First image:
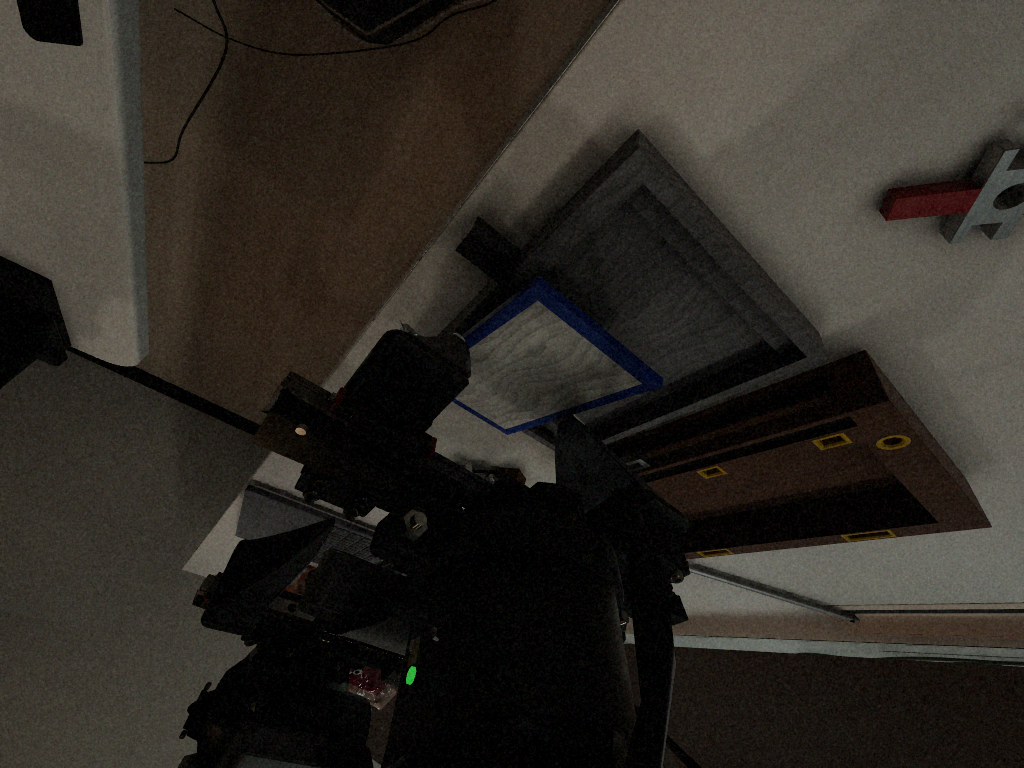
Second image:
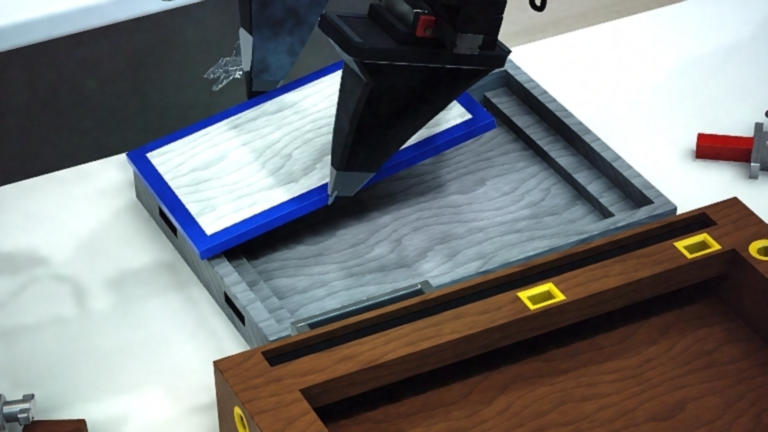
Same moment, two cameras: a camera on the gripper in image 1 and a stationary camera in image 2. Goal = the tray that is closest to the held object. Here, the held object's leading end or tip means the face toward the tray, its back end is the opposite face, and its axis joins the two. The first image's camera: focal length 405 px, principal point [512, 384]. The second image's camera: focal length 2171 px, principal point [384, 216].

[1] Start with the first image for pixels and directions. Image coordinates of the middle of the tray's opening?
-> [592, 365]
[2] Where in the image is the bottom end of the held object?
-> [520, 373]
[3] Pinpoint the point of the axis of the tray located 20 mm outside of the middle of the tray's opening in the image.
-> [589, 396]
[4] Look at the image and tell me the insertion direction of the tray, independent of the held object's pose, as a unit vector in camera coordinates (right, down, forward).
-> [0.20, -0.76, 0.62]
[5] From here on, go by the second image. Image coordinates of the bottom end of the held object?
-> [309, 146]
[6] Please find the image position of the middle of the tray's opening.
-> [401, 186]
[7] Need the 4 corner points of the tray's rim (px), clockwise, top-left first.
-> [155, 170], [505, 68], [656, 203], [278, 326]
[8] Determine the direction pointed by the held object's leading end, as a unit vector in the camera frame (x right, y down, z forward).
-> [0.17, 0.77, 0.61]
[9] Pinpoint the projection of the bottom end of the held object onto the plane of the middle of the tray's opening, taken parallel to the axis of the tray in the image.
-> [311, 169]
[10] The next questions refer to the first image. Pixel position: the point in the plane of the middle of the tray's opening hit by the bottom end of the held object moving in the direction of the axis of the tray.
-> [523, 359]
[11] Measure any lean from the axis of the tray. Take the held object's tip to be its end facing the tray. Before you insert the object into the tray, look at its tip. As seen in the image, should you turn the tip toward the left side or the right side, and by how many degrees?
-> The left side, 6 degrees
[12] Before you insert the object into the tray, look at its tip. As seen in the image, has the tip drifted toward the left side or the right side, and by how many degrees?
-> The right side, 6 degrees
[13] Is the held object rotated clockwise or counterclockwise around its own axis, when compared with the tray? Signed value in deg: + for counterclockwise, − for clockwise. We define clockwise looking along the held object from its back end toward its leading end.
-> -1
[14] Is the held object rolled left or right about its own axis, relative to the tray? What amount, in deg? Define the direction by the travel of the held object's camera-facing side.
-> 1 degree right
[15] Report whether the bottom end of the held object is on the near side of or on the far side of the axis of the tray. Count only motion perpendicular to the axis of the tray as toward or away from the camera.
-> Far side
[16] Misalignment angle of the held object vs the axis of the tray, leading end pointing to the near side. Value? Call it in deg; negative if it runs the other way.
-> 7
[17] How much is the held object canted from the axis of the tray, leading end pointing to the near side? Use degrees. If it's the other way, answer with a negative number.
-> 7
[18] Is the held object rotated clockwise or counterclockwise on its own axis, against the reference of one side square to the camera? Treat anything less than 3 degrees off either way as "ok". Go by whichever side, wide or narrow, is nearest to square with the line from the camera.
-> Clockwise
